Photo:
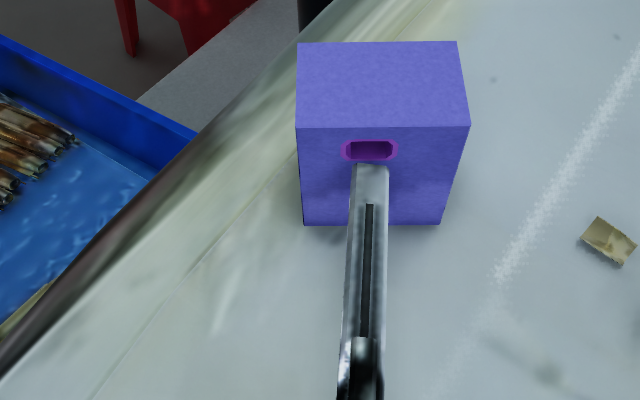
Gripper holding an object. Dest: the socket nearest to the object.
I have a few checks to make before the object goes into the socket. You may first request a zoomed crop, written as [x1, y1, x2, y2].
[250, 90, 430, 270]
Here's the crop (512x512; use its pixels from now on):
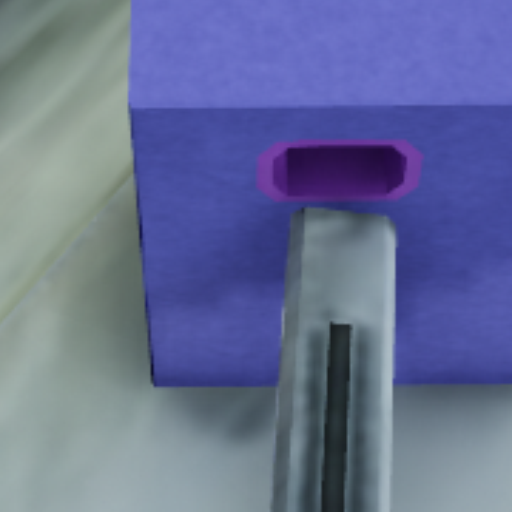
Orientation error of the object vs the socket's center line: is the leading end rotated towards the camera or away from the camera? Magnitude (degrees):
away, 4°
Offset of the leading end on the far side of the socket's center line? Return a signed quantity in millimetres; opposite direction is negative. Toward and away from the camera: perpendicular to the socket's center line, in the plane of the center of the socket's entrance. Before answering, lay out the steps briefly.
Leading end at (342, 227), socket at (338, 171)
Gap along the axis ≈ 5.5 mm
Pushed straight in, it lands at (339, 181)
Its miss has a component of 10.1 px away from the camera
Scale that way ≈ 6.21 px/mm
Offset = 10.1 / 6.21 = 1.6 mm
=> 1.6
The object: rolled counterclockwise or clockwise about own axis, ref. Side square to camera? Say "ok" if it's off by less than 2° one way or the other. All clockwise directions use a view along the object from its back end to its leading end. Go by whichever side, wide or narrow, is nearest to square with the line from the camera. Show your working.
Across its leading end, its midline runs from (290, 221) to (393, 233)
Square to the camera, that would run from (289, 225) to (394, 229)
So it's rolled about 6° clockwise
=> clockwise
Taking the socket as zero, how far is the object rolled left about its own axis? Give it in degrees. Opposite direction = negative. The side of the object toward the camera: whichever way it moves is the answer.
-5
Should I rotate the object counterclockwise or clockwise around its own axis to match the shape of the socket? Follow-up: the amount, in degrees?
counterclockwise, 5°
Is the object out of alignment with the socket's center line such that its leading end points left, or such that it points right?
right
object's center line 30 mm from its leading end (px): (329, 502)
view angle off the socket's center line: 53°
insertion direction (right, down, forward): [0.00, -0.85, 0.53]
